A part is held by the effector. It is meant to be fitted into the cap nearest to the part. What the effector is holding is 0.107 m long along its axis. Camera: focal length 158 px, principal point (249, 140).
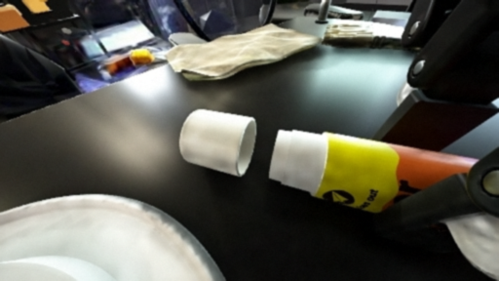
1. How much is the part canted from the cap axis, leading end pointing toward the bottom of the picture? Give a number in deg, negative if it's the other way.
0.0
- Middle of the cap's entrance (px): (247, 147)
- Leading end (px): (273, 153)
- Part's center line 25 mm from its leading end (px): (328, 165)
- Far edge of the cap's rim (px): (253, 148)
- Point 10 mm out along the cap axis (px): (266, 151)
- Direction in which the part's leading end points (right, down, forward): [-0.95, -0.20, 0.23]
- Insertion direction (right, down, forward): [-0.95, -0.20, 0.24]
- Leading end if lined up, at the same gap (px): (273, 153)
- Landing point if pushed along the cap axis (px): (247, 147)
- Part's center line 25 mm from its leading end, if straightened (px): (328, 165)
